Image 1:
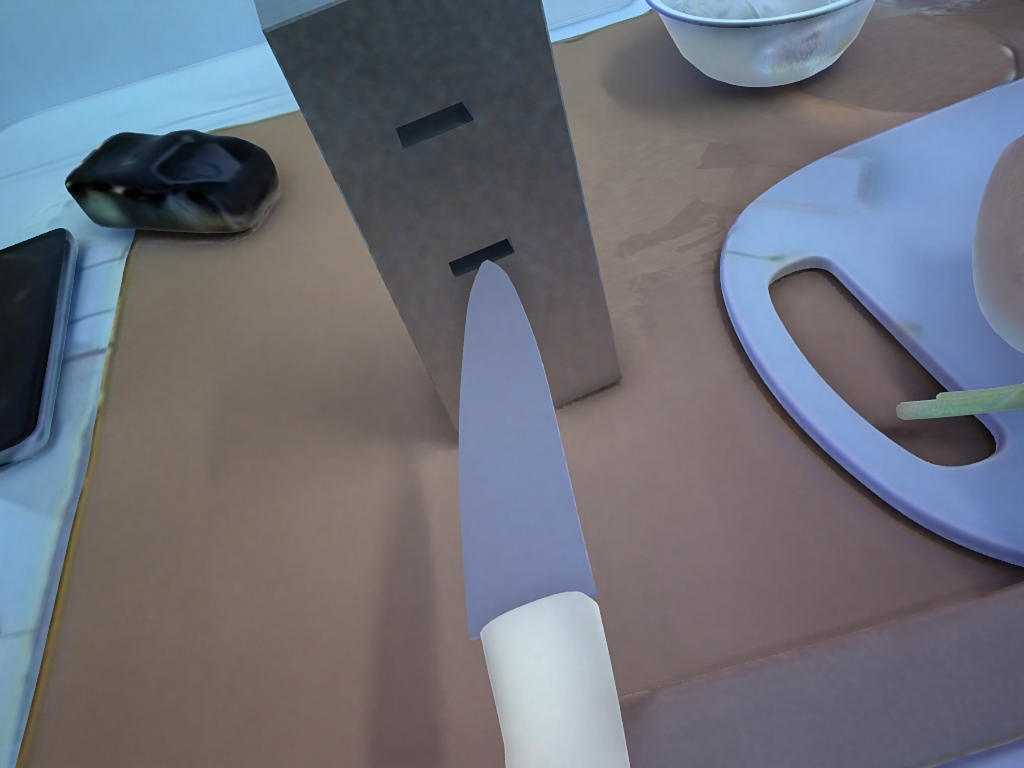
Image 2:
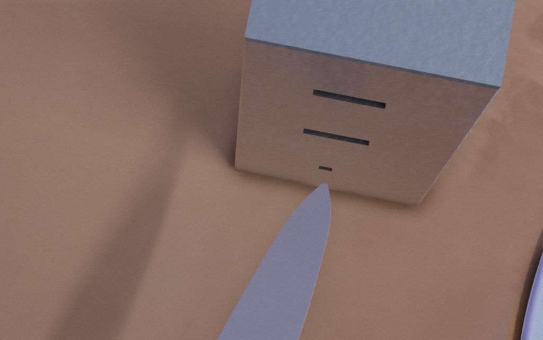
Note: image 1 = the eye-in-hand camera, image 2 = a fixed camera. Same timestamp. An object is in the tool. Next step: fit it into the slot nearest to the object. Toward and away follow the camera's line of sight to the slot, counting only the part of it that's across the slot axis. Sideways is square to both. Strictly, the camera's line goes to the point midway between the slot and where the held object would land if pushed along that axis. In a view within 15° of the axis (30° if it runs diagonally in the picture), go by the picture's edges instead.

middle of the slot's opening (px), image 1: [482, 257]
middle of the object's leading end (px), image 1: [486, 261]
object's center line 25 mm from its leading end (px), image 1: [494, 322]
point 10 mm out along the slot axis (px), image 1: [492, 277]
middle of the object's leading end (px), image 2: [325, 183]
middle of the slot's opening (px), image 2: [336, 137]
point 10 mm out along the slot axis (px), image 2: [329, 171]
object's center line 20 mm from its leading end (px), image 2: [297, 250]
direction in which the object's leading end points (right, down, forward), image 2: [0.39, -0.89, 0.25]
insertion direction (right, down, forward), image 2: [0.19, -0.96, 0.21]
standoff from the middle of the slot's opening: 15.6 mm
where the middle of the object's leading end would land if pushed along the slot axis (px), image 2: [336, 128]
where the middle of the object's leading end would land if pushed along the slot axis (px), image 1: [469, 230]

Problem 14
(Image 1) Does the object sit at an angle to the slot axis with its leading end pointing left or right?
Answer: right

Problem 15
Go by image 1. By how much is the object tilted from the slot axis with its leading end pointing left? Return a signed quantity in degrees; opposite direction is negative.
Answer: -12

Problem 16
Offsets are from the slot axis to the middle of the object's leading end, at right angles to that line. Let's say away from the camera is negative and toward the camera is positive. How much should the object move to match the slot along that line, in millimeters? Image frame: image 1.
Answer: -10.0 mm

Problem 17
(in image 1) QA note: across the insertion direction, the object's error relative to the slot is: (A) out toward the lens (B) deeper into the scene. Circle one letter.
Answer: A

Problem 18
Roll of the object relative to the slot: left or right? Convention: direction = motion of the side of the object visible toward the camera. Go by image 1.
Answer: left
